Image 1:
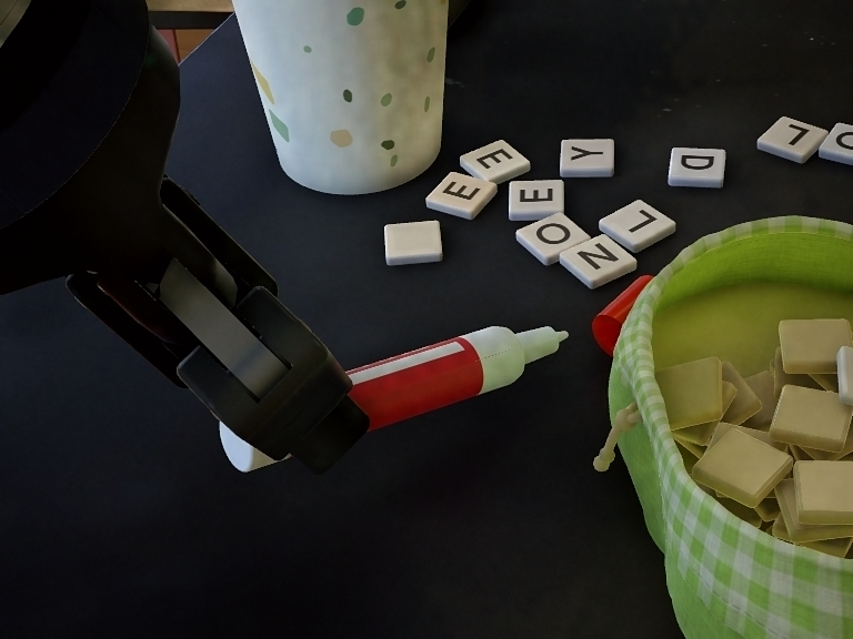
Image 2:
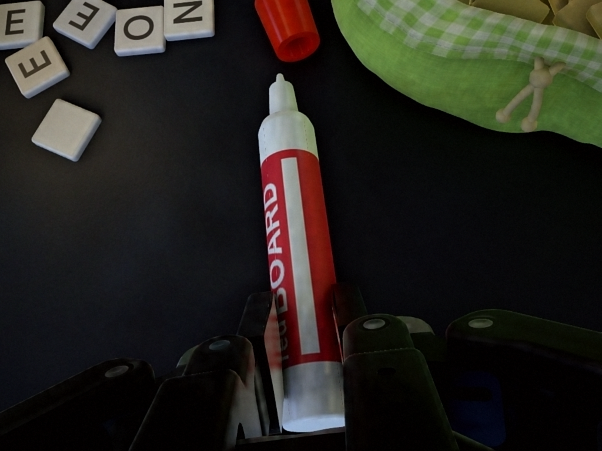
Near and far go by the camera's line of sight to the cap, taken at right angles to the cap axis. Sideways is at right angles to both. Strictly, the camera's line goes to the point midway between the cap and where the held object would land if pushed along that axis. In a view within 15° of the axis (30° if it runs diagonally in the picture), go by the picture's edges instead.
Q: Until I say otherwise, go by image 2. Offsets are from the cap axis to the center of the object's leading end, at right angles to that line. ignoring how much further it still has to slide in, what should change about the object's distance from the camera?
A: make it farther
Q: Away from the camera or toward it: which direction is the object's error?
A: Toward the camera.
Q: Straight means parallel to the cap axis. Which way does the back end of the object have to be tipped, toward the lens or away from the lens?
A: Away from the lens
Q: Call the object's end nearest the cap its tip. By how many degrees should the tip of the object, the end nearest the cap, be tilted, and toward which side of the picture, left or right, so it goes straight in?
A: 9.8° to the left
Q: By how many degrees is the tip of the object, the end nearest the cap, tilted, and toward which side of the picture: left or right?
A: 9.8° to the right
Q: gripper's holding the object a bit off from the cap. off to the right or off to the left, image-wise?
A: to the left
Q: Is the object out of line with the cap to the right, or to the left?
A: left
